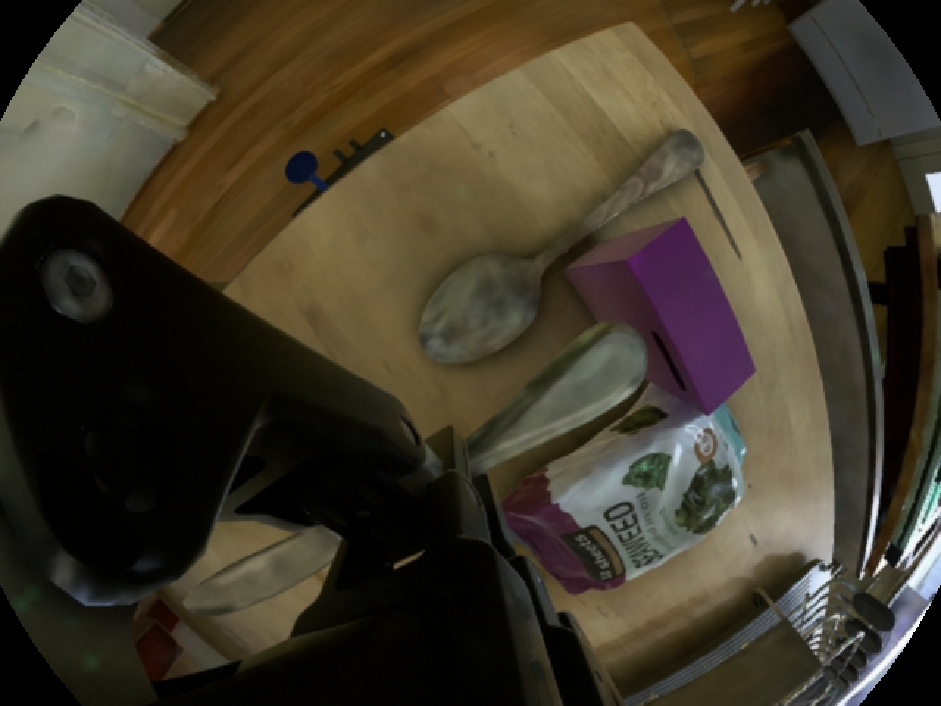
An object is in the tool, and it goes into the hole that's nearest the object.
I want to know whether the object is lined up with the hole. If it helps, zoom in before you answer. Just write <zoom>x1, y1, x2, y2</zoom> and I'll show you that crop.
<zoom>350, 180, 710, 540</zoom>
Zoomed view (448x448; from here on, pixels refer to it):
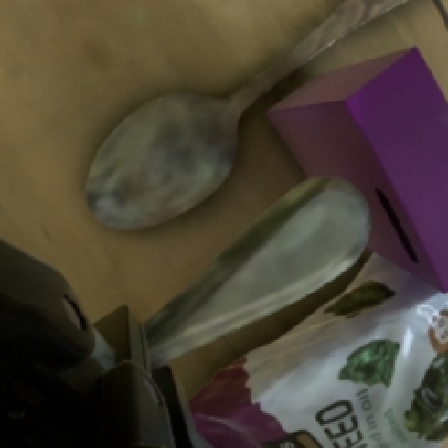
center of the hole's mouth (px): (397, 227)
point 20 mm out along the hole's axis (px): (343, 270)
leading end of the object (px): (363, 198)
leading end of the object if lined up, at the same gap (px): (381, 240)
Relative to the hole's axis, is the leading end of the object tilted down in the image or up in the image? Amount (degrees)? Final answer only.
down, 0.1 deg
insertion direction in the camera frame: [0.80, -0.59, -0.11]
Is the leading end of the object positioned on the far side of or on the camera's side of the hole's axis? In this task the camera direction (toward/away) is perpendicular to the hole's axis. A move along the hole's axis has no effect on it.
camera's side
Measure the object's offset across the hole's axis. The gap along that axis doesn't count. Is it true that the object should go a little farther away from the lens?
Yes
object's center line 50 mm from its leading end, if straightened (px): (206, 313)
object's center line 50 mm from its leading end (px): (204, 313)
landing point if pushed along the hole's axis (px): (381, 183)
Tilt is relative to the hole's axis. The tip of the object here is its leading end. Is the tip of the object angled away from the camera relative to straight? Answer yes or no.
yes
